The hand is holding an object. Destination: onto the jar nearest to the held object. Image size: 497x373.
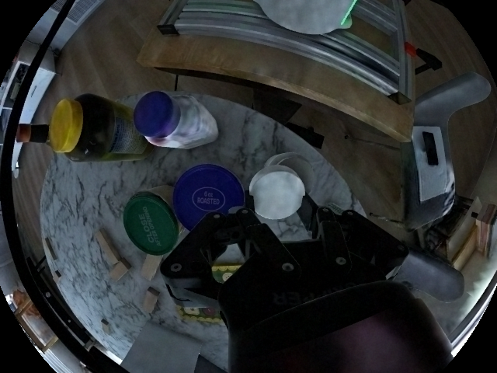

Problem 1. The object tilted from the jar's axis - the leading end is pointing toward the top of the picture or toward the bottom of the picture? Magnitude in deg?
up, 17°
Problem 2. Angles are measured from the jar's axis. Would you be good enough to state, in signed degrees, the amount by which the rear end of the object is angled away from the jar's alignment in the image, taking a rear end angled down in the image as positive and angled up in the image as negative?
+17°
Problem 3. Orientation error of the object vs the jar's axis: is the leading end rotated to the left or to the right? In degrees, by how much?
left, 4°
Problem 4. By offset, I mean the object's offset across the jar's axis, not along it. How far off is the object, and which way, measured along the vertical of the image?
8.8 mm toward the bottom
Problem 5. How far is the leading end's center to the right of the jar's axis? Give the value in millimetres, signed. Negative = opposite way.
-18.5
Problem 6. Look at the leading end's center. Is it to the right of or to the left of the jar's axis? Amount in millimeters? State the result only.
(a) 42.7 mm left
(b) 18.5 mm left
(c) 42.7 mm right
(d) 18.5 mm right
b
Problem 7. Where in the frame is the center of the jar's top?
[294, 179]
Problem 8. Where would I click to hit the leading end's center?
[275, 189]
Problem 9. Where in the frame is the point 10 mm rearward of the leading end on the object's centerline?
[277, 194]
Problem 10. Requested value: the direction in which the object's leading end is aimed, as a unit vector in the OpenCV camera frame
[-0.03, -0.43, 0.90]
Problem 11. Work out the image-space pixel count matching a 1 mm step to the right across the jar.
1.0
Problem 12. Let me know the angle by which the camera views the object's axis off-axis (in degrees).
28°
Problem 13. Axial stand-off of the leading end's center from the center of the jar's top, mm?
Unclear from nearly end-on: probably 4 to 23 mm. A side view would settle it.
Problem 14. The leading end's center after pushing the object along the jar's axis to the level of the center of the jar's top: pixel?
[274, 188]
